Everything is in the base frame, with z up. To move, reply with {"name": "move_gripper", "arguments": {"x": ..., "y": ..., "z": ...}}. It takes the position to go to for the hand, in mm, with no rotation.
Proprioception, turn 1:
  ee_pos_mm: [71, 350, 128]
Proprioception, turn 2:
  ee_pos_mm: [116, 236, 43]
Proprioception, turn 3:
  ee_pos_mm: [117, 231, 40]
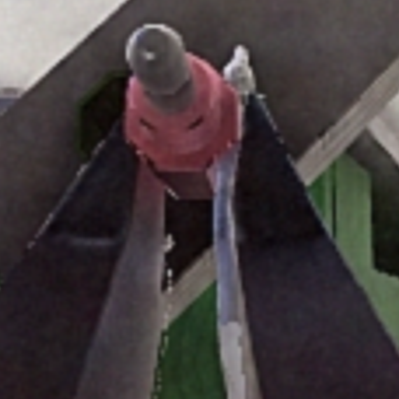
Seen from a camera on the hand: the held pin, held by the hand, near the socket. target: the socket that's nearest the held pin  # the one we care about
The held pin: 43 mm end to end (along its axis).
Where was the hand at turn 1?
[71, 350, 128]

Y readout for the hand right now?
231 mm
